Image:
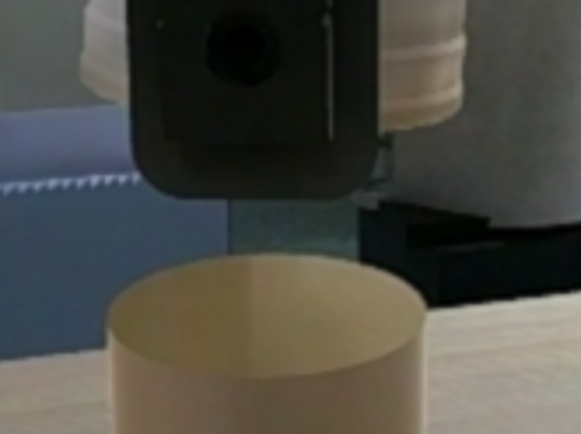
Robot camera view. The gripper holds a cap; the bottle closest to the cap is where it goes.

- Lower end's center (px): (271, 85)
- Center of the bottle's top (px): (267, 308)
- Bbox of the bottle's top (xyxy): [106, 253, 426, 377]
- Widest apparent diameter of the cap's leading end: 383 px
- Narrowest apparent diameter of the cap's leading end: 80 px
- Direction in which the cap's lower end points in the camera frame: [-0.08, 0.98, 0.18]
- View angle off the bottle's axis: 68°
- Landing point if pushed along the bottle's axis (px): (274, 302)
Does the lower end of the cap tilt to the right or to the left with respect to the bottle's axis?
Left
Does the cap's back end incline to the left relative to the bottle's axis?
No
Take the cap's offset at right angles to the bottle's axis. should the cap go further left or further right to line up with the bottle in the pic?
further left
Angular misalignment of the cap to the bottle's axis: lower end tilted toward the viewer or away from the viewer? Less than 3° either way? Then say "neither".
neither
